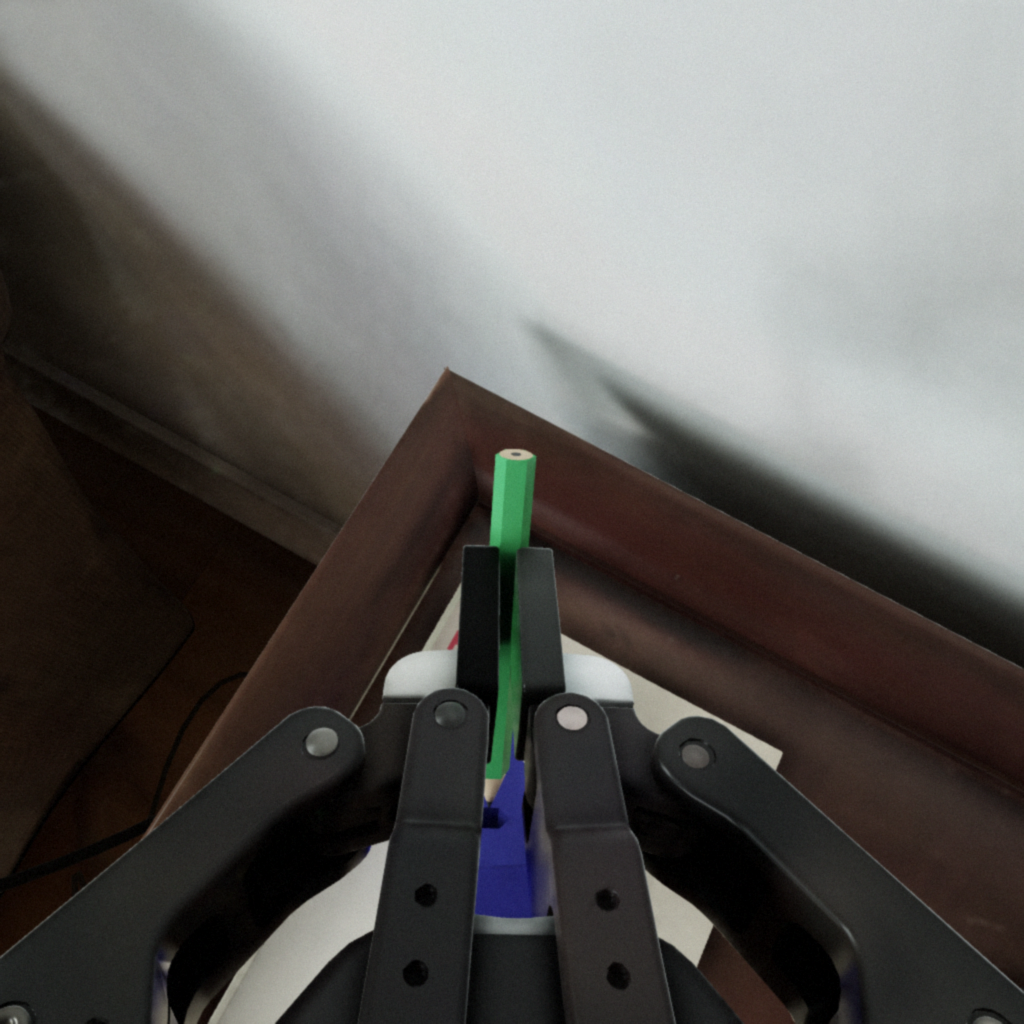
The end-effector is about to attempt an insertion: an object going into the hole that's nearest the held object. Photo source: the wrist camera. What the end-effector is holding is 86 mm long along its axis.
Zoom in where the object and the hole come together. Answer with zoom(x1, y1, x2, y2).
zoom(400, 710, 590, 900)
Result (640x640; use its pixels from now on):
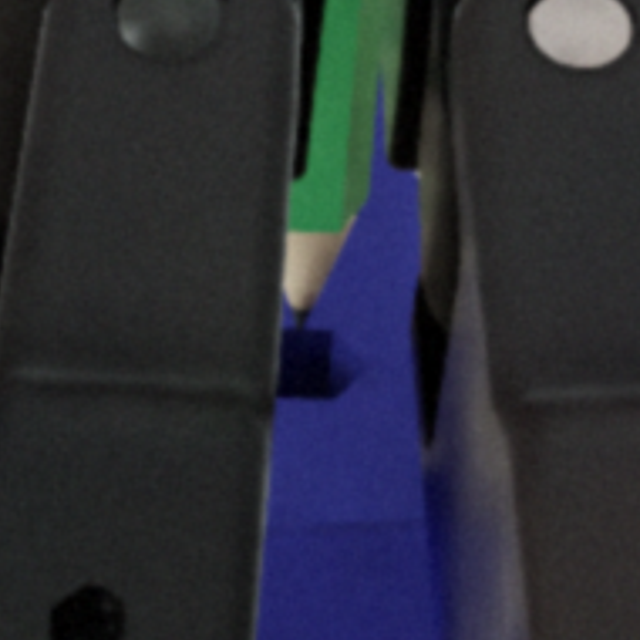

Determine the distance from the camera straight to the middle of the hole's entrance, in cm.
20.5 cm

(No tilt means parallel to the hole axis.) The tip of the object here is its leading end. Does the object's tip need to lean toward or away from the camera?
It needs to lean toward the camera.

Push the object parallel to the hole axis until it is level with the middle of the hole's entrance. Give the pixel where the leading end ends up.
[297, 361]

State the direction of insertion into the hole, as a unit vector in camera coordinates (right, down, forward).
[-0.07, 0.96, 0.25]

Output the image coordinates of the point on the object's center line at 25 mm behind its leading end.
[322, 28]

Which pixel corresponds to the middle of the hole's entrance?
[302, 362]

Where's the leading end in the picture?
[299, 329]

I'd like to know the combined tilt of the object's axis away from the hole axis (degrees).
8 degrees
